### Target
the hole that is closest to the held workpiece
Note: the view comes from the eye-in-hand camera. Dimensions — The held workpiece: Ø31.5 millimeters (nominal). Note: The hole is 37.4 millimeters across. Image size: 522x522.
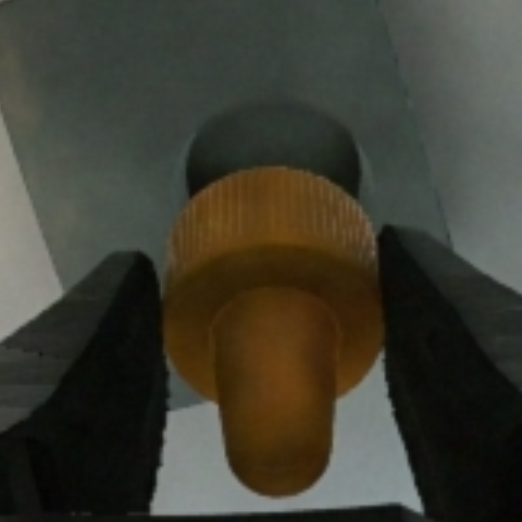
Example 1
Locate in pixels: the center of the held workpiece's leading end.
(271, 258)
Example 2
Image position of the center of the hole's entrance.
(272, 200)
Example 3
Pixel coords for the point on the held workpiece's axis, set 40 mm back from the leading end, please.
(278, 443)
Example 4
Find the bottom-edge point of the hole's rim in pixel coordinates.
(272, 298)
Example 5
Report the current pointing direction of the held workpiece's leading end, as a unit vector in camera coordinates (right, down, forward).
[0.00, -0.32, 0.95]
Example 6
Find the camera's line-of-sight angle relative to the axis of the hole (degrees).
11°
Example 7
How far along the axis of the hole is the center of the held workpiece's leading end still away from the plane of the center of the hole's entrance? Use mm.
Unclear when looking along the axis: probably 18 to 35 mm. A side view would help.
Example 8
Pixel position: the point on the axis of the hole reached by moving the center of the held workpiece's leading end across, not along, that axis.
(271, 236)
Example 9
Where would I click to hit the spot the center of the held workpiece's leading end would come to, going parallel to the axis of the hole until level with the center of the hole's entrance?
(273, 218)
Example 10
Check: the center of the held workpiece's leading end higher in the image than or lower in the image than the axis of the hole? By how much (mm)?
lower, 3.5 mm
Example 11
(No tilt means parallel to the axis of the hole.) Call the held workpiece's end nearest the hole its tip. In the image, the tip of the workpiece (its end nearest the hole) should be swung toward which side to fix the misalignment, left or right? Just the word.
right
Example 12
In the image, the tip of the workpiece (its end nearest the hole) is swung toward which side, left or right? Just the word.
left
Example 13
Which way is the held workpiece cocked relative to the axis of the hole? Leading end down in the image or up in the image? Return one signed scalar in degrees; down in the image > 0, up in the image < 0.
-16
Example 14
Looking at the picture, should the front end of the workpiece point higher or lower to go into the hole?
lower
